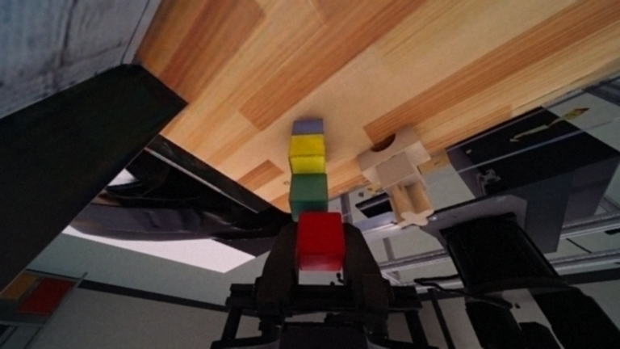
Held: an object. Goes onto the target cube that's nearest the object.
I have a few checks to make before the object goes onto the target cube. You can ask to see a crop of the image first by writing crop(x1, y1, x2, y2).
crop(240, 180, 360, 300)
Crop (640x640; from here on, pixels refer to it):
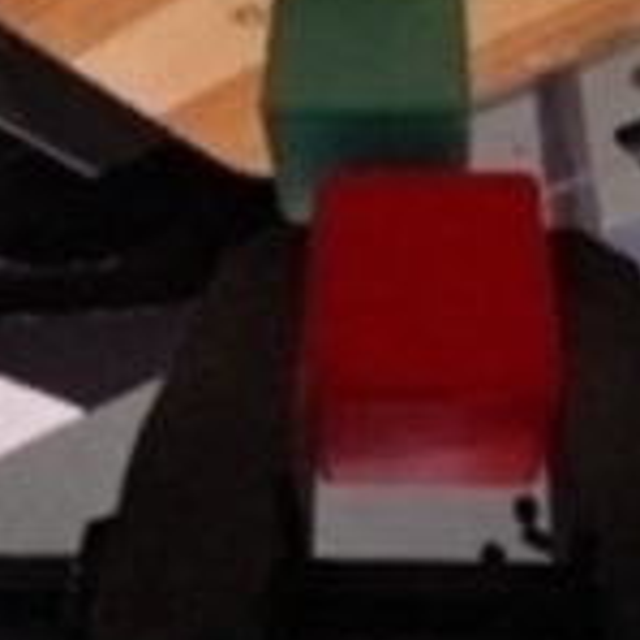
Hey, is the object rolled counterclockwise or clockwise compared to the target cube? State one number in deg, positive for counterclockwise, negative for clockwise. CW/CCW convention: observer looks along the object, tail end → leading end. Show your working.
Across its leading end, its midline runs from (323, 229) to (530, 228)
Matched to the target cube, that would run from (323, 230) to (530, 227)
So it's rolled about 1° clockwise
Answer: -1
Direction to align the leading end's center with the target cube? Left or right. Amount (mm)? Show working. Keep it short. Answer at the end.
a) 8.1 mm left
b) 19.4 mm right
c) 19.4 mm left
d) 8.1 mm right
Leading end at (426, 228), target cube at (370, 173)
Gap along the axis ≈ 8.8 mm
Pushed straight on, it lands at (425, 174)
Its miss has a component of 55.2 px right
Scale that way ≈ 6.85 px/mm
Offset = 55.2 / 6.85 = 8.1 mm
Answer: a
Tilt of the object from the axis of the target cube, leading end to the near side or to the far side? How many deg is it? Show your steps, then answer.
If it were straight, the object would be seen about 61° from end-on
It's seen about 60° from end-on
Its tail end leans 61 - 60 = 1° to the near side, so its leading end points to the far side
Answer: Far side, 1 deg
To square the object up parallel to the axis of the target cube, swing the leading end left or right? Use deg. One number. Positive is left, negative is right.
0
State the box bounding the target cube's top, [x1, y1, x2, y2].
[258, 111, 471, 226]
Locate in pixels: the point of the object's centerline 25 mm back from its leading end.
(430, 411)
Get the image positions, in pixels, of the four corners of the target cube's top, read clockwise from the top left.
(258, 115), (471, 111), (468, 223), (283, 226)
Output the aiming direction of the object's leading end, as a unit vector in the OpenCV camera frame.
[0.02, -0.71, 0.70]
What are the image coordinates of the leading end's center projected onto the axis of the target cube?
(369, 227)
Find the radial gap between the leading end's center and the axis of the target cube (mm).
8.1 mm
